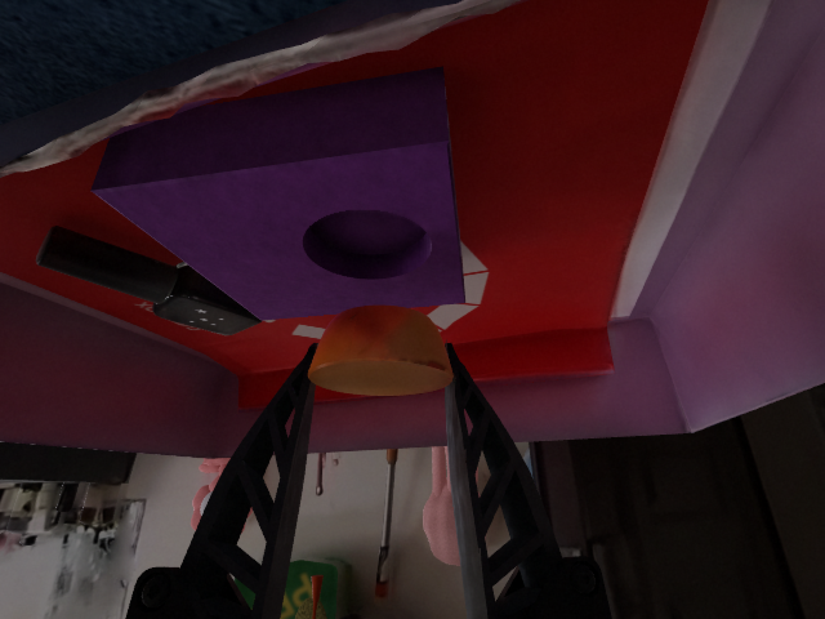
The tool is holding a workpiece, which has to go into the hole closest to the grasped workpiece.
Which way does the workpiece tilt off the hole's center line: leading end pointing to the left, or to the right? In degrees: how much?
Right, 1°

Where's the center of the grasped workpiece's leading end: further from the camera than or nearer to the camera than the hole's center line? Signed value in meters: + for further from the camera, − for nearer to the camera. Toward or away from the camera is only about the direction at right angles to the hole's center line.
+0.0042

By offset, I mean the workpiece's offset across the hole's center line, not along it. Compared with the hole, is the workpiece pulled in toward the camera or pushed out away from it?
Pushed out

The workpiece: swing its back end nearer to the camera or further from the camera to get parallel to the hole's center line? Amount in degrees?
0°

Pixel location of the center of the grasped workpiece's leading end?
(383, 325)

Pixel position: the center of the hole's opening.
(368, 249)

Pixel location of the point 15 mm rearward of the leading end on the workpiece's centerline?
(381, 375)

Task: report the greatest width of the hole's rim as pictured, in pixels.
129 px

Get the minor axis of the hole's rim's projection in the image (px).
69 px

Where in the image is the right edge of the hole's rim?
(431, 251)

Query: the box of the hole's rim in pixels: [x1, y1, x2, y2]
[302, 209, 431, 279]

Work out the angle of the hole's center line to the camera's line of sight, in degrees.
58°

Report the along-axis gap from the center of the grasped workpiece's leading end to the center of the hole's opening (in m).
0.0232 m

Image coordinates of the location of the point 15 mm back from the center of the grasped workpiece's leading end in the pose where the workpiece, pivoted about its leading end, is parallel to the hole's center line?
(382, 375)

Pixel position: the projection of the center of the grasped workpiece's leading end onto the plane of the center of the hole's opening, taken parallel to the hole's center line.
(383, 256)

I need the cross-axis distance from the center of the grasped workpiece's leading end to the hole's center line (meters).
0.0064 m
